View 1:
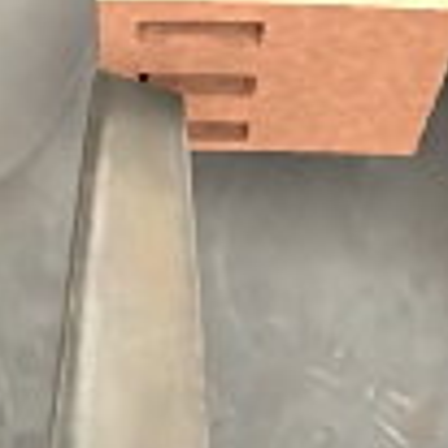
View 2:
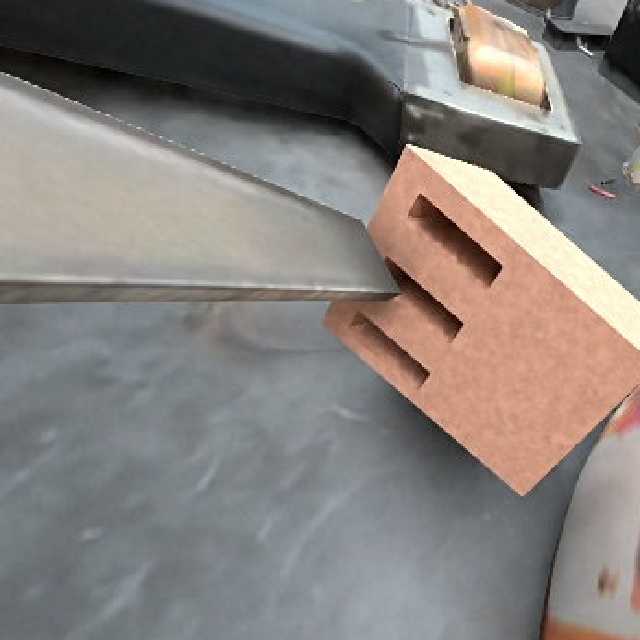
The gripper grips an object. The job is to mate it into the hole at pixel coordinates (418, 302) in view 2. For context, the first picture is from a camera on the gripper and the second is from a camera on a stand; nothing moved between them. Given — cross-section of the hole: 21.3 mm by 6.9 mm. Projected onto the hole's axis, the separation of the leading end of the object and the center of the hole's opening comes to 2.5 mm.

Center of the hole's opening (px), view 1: [197, 85]
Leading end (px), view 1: [137, 89]
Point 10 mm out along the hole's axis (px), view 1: [198, 130]
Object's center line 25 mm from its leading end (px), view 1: [135, 185]
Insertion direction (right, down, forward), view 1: [0.05, -0.92, 0.39]
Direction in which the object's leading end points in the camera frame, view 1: [0.06, -0.78, 0.62]
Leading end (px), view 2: [374, 261]
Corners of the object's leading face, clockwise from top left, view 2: [345, 228], [361, 219], [402, 293], [386, 302]
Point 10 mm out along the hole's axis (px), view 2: [381, 311]
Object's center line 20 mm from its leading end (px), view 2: [283, 242]
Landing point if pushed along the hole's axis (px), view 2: [383, 260]
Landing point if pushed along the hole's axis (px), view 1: [138, 77]
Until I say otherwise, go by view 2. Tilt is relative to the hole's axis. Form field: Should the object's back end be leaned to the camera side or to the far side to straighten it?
The back end should be leaned 12° to the far side.
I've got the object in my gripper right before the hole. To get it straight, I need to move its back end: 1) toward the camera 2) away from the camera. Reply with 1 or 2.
2
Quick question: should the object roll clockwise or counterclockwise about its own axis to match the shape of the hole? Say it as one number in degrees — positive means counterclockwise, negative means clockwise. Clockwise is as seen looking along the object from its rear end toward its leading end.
+21
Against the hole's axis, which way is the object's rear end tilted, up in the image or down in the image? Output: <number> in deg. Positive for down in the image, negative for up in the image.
-10
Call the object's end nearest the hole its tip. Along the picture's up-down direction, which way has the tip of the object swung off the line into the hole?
Downward
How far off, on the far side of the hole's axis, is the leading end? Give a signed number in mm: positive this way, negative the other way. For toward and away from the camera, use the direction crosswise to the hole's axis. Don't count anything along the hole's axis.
+5.3
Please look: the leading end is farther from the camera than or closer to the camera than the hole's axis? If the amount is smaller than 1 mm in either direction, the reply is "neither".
Farther
